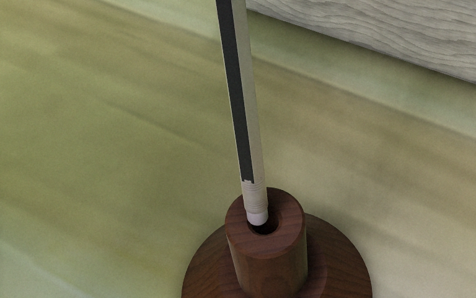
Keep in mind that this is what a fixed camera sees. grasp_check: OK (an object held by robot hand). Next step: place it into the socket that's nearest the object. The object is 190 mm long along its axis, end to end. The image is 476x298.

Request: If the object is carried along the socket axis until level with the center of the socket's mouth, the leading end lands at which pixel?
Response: (258, 221)

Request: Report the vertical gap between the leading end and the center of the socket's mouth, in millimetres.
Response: 2 mm

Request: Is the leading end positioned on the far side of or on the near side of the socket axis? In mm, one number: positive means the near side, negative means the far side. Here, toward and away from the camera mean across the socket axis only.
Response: 0

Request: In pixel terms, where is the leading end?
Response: (258, 219)

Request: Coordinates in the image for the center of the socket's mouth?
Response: (264, 220)

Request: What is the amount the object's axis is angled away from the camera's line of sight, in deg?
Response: 41.9°

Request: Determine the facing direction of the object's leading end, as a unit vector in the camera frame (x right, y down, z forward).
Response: [0.11, 0.74, 0.67]

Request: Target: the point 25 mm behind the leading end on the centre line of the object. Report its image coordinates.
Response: (250, 162)

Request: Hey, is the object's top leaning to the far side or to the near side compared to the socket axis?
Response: Far side

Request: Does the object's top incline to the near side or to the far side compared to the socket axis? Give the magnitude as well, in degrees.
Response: Far side, 12.8°
